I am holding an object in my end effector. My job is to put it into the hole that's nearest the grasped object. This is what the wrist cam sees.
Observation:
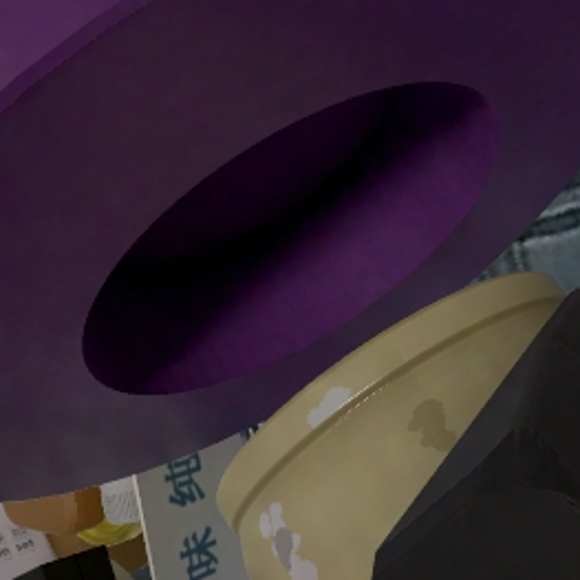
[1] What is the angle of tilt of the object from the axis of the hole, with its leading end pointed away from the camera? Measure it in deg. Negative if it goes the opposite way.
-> +0.1
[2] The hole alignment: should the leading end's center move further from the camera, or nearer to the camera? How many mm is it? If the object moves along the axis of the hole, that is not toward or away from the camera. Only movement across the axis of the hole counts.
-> 19.7 mm nearer
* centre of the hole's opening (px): (308,255)
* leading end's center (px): (391,393)
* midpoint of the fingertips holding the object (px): (457,445)
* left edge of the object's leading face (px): (223,508)
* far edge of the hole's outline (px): (350,319)
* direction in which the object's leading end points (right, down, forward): [-0.55, -0.77, 0.32]
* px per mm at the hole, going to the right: 6.0
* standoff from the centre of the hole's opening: 22.7 mm
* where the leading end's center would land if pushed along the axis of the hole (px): (325,295)
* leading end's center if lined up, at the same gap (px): (381,364)
